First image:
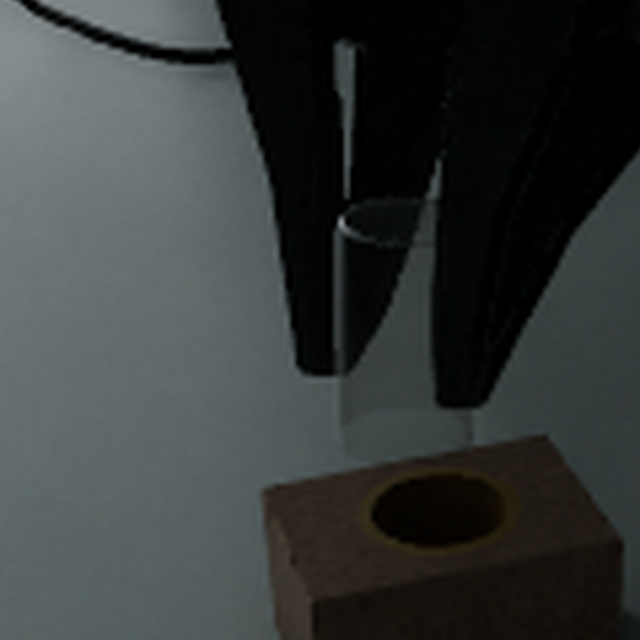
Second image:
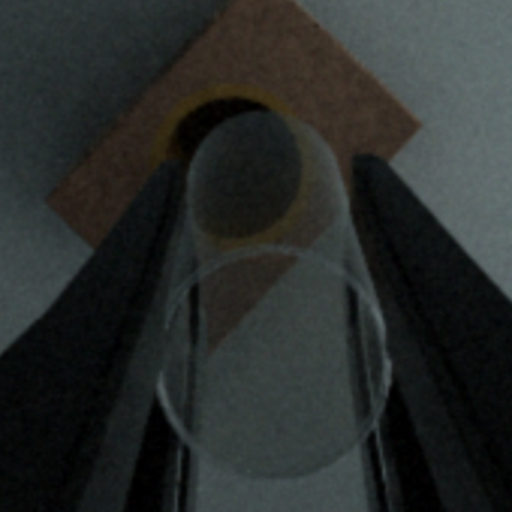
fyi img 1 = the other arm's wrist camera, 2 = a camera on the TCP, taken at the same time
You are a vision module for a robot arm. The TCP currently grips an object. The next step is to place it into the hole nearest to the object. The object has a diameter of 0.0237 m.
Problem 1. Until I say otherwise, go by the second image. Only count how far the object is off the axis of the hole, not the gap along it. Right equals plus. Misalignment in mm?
5.2 mm

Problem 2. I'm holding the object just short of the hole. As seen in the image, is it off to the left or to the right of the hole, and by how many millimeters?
To the right, 5.2 mm

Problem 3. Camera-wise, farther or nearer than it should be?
Nearer

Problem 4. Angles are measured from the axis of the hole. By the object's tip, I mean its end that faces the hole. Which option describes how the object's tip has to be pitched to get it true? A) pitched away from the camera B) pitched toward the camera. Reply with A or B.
A
